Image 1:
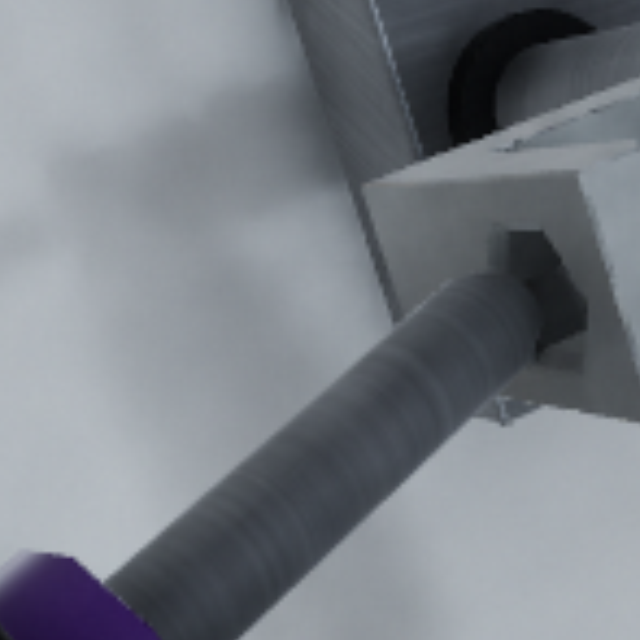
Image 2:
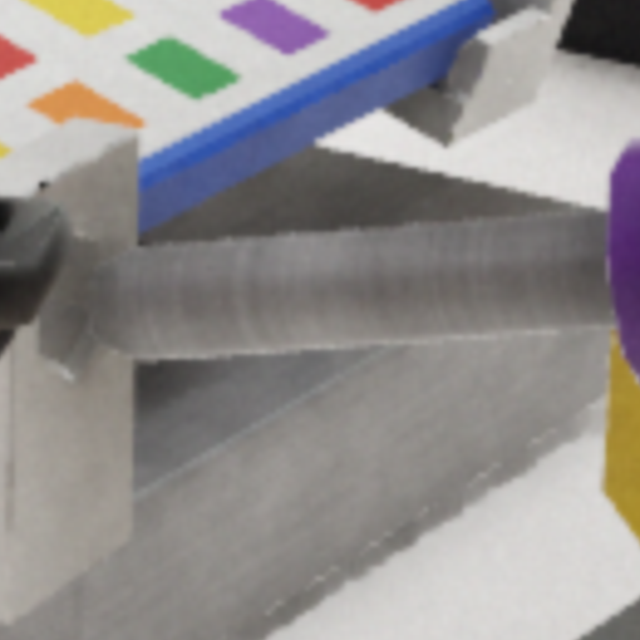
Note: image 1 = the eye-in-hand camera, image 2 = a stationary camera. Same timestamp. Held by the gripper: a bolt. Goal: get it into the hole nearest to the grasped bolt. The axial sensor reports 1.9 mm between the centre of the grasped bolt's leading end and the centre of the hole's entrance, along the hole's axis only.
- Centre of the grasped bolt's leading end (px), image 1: (510, 301)
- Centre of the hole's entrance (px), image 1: (534, 295)
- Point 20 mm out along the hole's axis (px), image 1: (291, 401)
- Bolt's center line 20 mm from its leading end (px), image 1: (322, 472)
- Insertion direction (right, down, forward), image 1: [0.88, -0.34, 0.33]
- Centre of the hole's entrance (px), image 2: (76, 298)
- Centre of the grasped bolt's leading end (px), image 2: (98, 307)
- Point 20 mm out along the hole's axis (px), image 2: (332, 355)
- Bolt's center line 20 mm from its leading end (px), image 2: (375, 286)
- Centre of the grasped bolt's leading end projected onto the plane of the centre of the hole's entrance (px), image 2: (75, 301)
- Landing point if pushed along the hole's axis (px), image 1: (532, 292)
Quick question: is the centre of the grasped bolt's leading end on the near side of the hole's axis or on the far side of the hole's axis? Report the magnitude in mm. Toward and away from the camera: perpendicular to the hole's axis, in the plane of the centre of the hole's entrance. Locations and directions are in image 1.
0.1 mm to the far side
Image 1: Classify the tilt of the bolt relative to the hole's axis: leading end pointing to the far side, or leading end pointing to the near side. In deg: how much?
8 degrees to the far side
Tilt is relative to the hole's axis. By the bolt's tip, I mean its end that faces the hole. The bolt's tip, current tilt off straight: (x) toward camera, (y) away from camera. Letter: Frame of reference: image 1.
y
